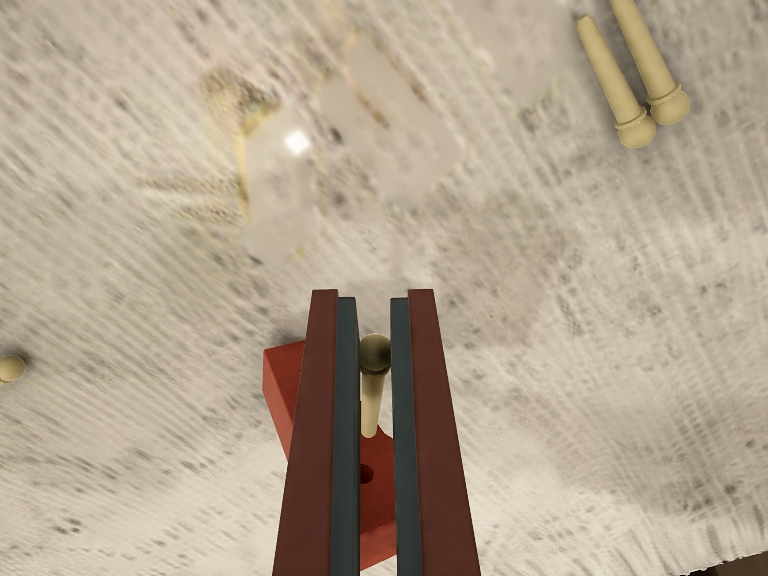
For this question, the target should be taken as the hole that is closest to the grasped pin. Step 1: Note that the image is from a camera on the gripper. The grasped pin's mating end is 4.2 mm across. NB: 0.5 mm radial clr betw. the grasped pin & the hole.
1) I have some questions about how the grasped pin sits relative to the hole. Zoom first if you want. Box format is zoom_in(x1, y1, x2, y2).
zoom_in(290, 350, 470, 530)
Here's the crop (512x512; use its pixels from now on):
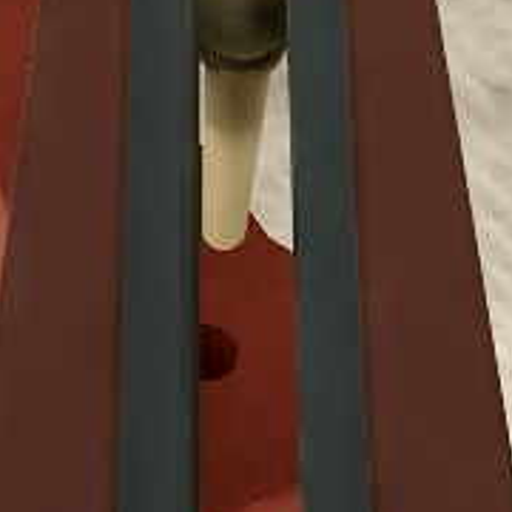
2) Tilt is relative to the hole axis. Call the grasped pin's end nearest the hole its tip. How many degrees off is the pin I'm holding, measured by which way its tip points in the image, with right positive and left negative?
4°
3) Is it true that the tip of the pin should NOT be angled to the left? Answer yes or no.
no
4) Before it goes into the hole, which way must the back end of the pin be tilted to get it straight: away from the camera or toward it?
The back end must be tilted 4° away from the camera.
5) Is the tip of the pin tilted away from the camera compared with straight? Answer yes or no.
yes
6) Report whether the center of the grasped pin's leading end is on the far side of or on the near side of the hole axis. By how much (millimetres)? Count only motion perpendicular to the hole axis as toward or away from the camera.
5.5 mm to the far side
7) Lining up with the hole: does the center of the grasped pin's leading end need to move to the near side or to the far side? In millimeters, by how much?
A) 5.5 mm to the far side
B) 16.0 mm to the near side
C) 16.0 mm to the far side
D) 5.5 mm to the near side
D
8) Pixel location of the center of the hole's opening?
(206, 351)
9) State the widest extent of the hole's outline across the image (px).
65
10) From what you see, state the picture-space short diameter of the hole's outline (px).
55
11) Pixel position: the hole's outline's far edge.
(212, 324)
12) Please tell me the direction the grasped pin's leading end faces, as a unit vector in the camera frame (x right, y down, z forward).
[-0.07, 0.76, 0.65]
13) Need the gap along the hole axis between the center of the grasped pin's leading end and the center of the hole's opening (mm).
7.1
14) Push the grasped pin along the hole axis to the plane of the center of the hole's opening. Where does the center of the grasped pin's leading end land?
(211, 293)
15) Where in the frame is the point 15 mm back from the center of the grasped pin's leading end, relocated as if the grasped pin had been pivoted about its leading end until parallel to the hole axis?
(249, 107)
